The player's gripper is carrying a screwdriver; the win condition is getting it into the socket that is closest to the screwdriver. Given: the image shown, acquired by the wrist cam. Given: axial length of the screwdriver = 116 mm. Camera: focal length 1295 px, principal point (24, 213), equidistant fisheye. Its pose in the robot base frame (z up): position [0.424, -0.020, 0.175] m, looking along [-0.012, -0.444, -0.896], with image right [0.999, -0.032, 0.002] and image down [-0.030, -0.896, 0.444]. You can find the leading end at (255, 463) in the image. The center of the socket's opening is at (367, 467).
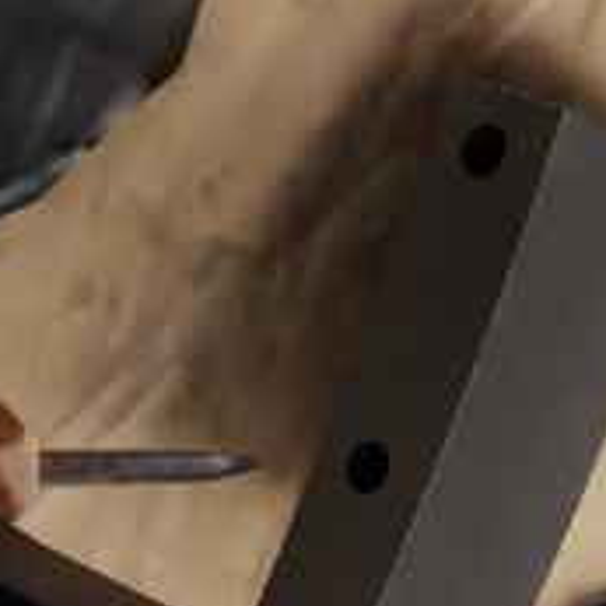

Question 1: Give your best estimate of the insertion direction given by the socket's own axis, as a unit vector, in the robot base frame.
[0.79, -0.45, -0.42]
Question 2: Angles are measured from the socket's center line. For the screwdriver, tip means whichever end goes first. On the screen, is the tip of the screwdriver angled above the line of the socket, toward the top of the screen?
Yes
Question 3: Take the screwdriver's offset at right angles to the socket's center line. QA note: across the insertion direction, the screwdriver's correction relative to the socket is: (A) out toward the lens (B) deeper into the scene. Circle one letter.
A
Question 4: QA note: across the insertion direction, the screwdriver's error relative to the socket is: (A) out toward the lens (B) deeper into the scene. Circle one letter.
B
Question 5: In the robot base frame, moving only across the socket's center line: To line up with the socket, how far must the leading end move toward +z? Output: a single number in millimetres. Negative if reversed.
+4.6
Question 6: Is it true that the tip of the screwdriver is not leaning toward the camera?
Yes
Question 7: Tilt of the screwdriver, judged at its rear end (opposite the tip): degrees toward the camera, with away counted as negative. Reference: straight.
2°
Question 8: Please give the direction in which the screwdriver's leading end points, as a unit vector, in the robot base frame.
[0.78, -0.40, -0.49]
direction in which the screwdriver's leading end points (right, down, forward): [0.79, 0.11, 0.60]
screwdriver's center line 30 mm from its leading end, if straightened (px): (73, 445)
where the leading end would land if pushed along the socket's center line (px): (325, 469)
